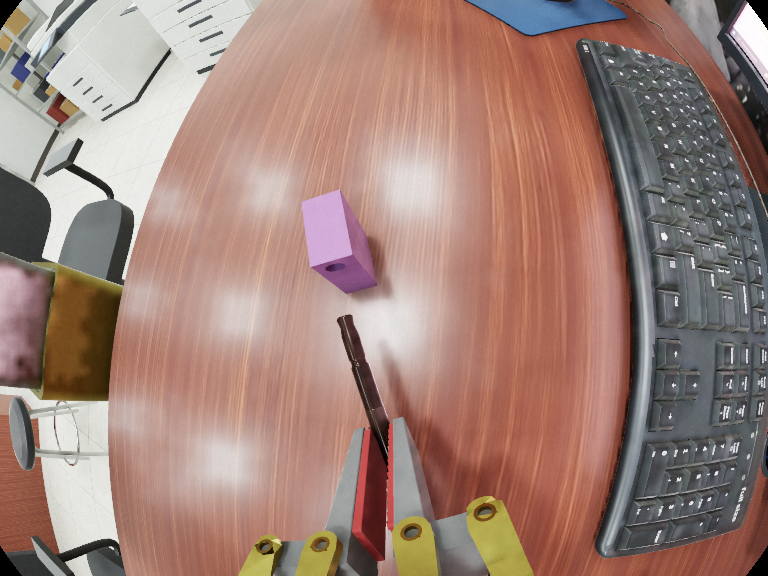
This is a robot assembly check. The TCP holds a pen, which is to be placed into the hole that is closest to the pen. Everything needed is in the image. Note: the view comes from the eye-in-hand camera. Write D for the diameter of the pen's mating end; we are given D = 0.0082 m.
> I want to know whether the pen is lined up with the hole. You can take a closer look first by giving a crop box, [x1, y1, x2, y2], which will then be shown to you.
[250, 220, 420, 390]
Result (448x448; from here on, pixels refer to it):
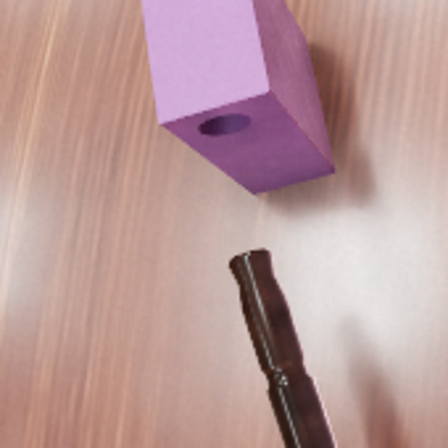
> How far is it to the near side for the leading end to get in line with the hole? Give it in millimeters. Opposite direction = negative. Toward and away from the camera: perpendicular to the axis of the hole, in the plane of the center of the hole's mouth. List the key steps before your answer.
Leading end at (248, 254), hole at (225, 125)
Gap along the axis ≈ 24.7 mm
Pushed straight in, it lands at (224, 125)
Its miss has a component of 0.3 px to the near side
Scale that way ≈ 1.96 px/mm
Offset = 0.3 / 1.96 = 0.2 mm
Answer: -0.2
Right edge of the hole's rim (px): (252, 120)
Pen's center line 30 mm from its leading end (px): (301, 417)
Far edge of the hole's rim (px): (226, 134)
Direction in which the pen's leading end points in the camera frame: [-0.31, -0.93, 0.19]
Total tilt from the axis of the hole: 7°
